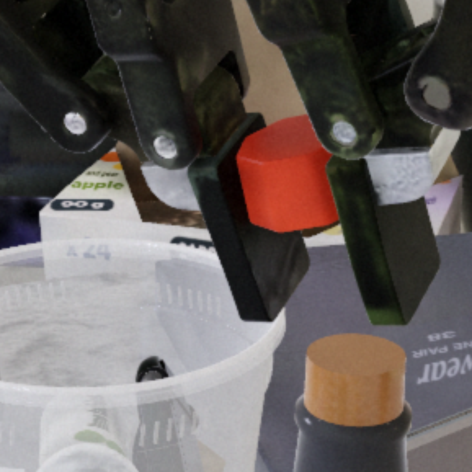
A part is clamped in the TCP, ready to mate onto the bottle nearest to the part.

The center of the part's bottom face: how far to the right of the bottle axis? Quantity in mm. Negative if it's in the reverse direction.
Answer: -9.9
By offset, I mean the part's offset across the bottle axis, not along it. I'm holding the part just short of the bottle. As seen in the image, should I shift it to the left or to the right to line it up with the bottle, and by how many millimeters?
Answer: To the right, 9.9 mm
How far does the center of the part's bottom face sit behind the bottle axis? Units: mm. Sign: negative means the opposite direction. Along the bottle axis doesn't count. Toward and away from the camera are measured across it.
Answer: -6.5
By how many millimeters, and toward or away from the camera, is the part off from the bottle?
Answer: 6.5 mm toward the camera.
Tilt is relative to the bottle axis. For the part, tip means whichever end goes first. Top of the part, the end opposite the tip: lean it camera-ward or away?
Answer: Away
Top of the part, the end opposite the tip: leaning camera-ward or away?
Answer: Camera-ward
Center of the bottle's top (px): [356, 353]
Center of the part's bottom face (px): [312, 203]
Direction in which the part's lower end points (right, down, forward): [0.30, 0.85, 0.43]
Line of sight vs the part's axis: 67.5°
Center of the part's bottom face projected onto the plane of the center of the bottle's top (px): [306, 365]
